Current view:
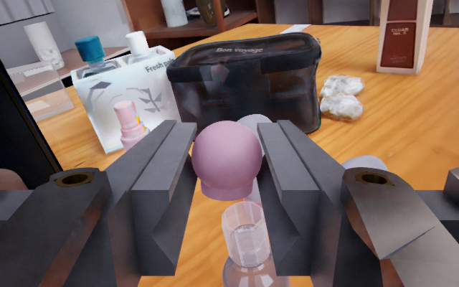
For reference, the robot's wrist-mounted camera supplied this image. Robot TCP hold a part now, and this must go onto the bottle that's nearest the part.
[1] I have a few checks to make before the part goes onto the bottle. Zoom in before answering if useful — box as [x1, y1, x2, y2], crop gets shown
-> [130, 90, 320, 280]
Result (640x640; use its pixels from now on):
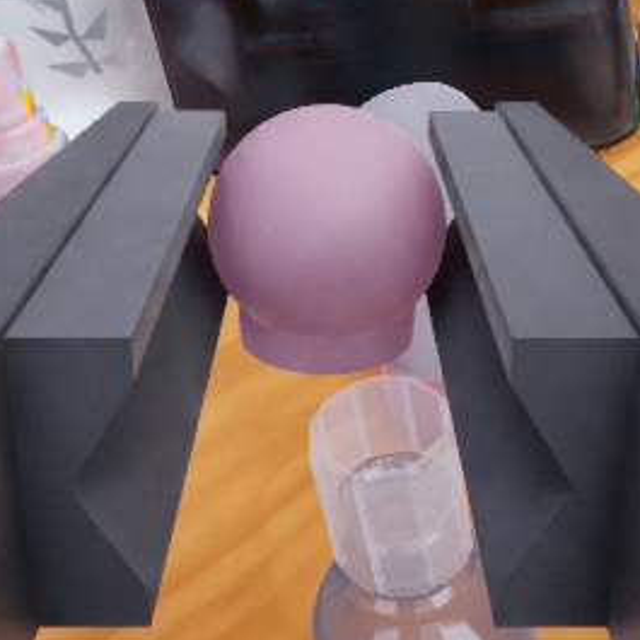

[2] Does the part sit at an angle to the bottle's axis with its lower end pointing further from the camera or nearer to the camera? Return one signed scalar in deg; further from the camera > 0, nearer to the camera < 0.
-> -11

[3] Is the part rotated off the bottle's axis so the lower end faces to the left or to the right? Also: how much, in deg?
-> 12° left

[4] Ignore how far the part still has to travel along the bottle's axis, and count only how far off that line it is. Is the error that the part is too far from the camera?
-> No

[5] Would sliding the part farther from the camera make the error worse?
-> No

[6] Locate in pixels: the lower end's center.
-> [326, 332]

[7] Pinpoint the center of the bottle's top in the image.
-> [379, 423]

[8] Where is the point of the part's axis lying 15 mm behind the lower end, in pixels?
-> [326, 206]

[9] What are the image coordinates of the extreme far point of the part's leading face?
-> [316, 294]

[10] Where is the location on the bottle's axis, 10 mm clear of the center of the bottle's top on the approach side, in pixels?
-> [366, 361]

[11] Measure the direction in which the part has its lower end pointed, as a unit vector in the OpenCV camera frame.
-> [0.00, 0.94, 0.33]

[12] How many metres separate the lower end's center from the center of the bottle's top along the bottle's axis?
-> 0.0163 m

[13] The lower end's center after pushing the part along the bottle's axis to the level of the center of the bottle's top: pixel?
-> [351, 436]
